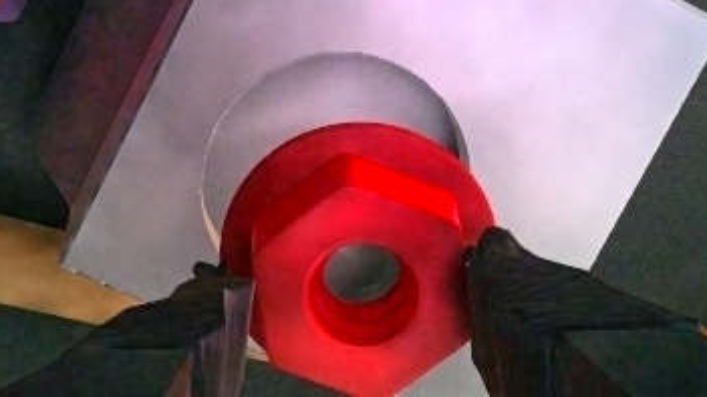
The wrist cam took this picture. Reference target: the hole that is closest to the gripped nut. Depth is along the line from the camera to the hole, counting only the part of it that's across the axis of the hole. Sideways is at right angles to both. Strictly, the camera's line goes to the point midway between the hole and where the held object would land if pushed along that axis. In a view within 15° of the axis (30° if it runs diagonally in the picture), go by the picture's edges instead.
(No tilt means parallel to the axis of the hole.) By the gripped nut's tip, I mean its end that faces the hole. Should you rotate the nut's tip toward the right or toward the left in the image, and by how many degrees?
Toward the left, 6°
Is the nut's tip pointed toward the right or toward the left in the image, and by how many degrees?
Toward the right, 6°
